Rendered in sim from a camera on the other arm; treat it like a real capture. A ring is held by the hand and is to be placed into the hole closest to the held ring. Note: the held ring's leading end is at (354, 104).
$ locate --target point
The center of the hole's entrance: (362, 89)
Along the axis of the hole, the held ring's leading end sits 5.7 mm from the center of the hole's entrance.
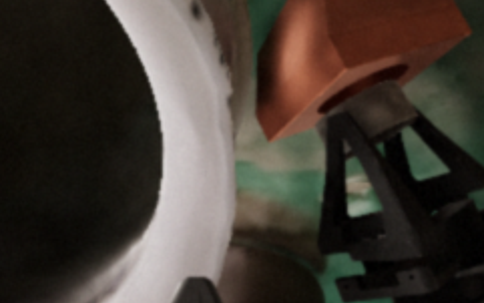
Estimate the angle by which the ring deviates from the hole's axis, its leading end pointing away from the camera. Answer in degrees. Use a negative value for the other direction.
-2
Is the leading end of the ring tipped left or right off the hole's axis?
left
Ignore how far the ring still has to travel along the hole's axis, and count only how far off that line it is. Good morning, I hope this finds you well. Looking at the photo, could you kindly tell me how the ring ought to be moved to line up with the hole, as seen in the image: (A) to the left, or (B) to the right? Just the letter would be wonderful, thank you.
B
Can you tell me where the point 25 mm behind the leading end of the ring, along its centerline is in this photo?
(375, 139)
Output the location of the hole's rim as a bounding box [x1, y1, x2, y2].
[317, 64, 408, 114]
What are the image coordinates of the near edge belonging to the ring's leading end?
(350, 97)
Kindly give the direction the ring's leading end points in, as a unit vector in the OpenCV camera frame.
[-0.46, -0.85, 0.26]
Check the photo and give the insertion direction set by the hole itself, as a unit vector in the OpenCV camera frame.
[-0.41, -0.87, 0.28]
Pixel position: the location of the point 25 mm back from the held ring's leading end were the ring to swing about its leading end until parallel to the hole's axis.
(373, 140)
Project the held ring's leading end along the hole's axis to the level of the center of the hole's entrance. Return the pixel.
(350, 96)
